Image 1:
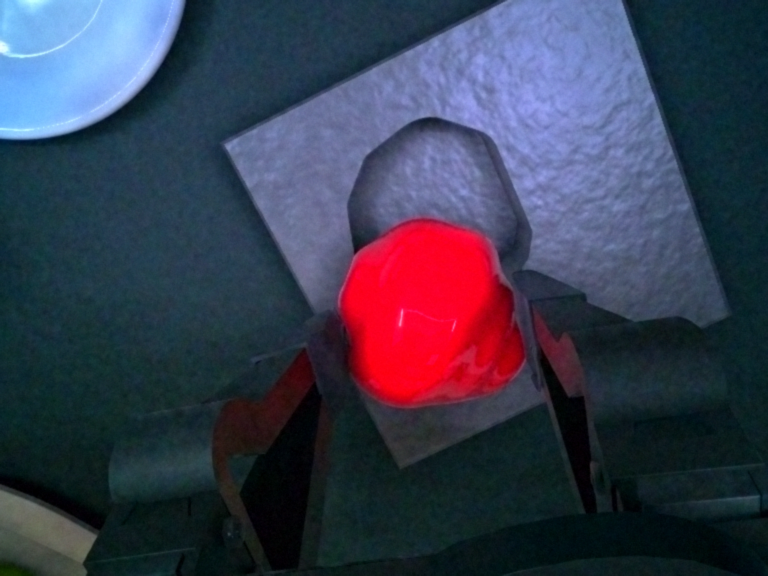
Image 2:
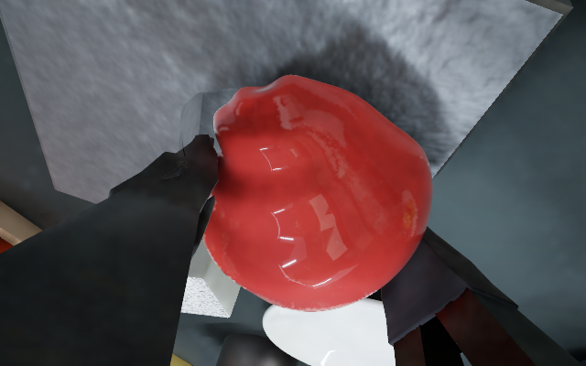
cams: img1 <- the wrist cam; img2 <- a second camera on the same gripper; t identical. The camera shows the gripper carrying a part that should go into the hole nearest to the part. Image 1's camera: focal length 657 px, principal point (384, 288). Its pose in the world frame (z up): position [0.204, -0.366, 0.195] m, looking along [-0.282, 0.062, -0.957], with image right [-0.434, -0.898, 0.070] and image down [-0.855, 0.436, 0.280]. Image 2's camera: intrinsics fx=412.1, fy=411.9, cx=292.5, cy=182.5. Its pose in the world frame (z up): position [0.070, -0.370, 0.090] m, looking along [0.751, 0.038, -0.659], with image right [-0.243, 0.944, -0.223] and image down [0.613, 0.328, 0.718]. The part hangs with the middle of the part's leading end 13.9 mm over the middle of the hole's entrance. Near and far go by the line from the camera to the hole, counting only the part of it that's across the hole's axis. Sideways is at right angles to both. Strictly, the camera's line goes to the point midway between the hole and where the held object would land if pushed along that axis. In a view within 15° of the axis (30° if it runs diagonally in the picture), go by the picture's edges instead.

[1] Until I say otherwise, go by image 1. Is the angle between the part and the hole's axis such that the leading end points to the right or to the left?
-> Right
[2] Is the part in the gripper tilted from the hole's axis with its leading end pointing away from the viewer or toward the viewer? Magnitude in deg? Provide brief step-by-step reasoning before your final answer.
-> Leading end at (434, 312)
20 mm back along its center line: (433, 352)
If it were straight, that would be at (446, 338)
The difference has a component of 6.7 px away from the viewer
At about 3.79 px/mm, that's 6.7 / 3.79 = 1.8 mm
Its tail end leans asin(1.8 / 20) = 5° that way, so its leading end points toward the viewer
=> 5° toward
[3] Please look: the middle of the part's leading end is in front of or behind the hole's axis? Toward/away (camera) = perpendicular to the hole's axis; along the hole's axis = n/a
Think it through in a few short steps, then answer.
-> Image 1: leading end at (434, 312), hole at (440, 220)
Image 2: leading end at (304, 181), hole at (254, 173)
Let g be the gap along the axis, d the offset away from image 1's camera, and s the offset to the right in image 1
s ≈ -14.5 mm
In image 1 it looks 18.2 mm out along the axis: 0.24 g + 0.96 d + 0.16 s = 18.2
In image 2 it looks -2.5 mm out along the axis: 0.76 g - 0.64 d + 0.11 s = -2.5
Solving: g = 13.9 mm, d = 17.9 mm
=> Behind
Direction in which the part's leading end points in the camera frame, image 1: [0.07, -0.46, 0.89]
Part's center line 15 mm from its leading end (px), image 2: (306, 232)
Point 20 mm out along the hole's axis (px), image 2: (232, 228)
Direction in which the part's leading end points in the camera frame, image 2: [-0.01, -0.70, 0.71]
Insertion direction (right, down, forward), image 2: [0.22, -0.72, 0.66]
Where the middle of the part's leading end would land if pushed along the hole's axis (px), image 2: (315, 142)
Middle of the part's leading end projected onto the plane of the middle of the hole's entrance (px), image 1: (427, 297)
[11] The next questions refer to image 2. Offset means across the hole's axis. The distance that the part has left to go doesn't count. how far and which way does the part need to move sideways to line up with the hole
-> 12.7 mm left
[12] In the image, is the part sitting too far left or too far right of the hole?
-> Right
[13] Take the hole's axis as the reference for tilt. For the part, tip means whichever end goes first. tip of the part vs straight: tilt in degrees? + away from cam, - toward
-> +6°
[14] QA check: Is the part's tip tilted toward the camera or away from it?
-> The tip is tilted 6° away from the camera.
